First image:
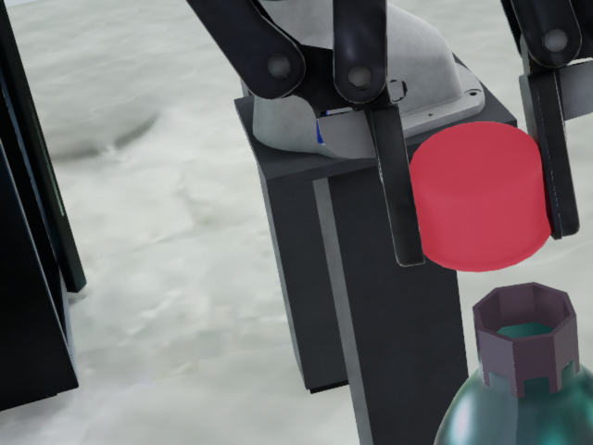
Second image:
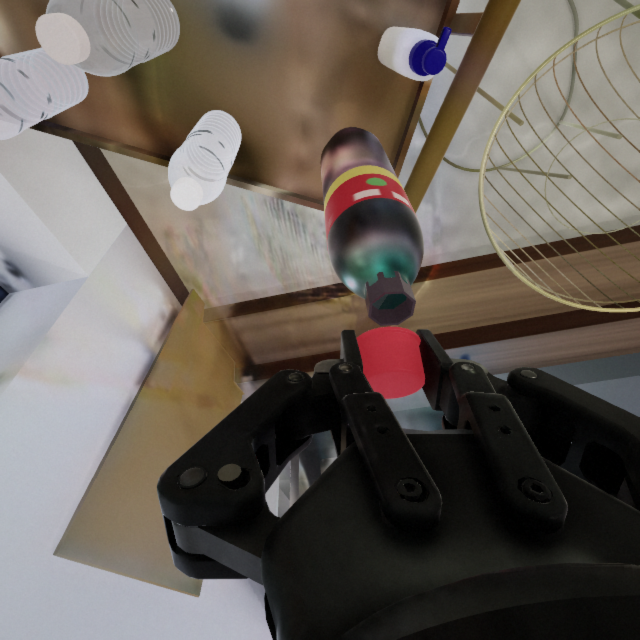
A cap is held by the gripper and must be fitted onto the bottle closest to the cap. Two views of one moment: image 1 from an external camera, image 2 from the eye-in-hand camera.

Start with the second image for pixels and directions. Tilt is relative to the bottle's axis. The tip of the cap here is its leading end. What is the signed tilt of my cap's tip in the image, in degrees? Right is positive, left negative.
5°
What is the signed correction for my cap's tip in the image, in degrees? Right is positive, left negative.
-5°
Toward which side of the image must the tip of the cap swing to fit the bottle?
Left
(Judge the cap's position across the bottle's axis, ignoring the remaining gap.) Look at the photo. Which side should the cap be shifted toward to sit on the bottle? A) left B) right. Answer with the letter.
B
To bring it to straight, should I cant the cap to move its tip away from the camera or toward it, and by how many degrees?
Tip away from the camera, 8°
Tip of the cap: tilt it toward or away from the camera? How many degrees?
Away, 8°
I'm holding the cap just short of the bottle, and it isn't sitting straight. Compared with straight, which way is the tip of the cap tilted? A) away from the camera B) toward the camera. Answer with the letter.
B
